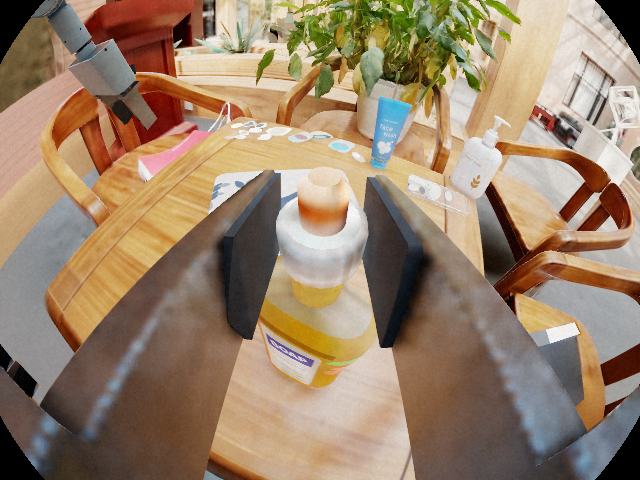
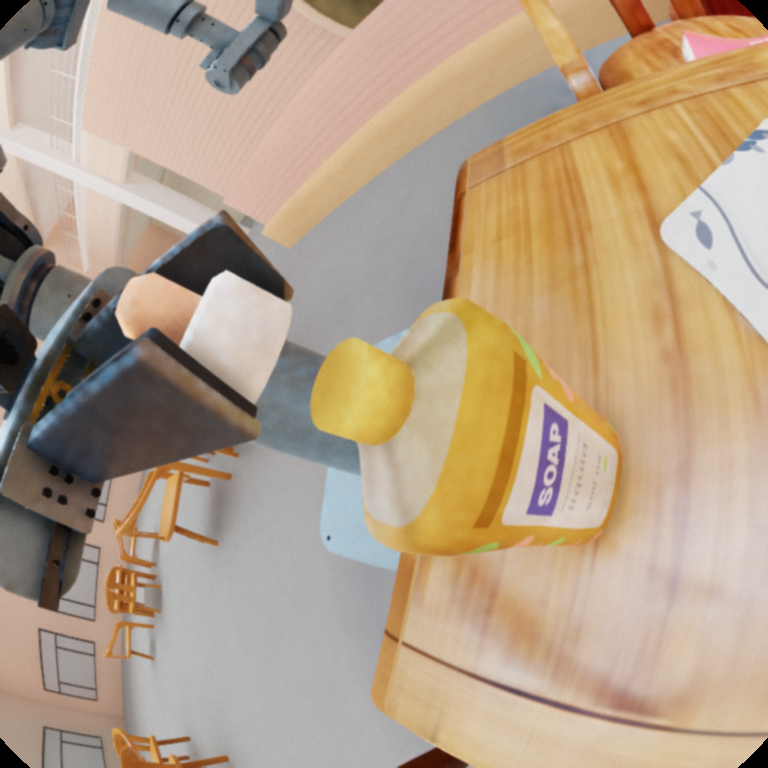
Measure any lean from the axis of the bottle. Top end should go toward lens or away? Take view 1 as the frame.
away

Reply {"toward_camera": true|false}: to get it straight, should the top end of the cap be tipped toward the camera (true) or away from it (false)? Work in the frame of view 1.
{"toward_camera": false}

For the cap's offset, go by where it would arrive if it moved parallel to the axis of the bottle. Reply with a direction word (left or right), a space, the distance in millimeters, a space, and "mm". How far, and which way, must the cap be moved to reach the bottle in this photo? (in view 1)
right 0.6 mm

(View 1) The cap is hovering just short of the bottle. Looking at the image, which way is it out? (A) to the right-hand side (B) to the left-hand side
B

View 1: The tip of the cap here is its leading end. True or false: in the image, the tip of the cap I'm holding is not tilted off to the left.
True

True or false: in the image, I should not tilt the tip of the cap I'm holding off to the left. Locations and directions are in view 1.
False

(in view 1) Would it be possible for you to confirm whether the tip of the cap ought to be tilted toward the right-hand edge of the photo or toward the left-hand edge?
It ought to be tilted toward the left-hand edge.

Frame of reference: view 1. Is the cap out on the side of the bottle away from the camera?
No

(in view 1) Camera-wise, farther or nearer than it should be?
Nearer

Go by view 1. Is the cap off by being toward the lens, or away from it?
Toward the lens, 5.3 mm.
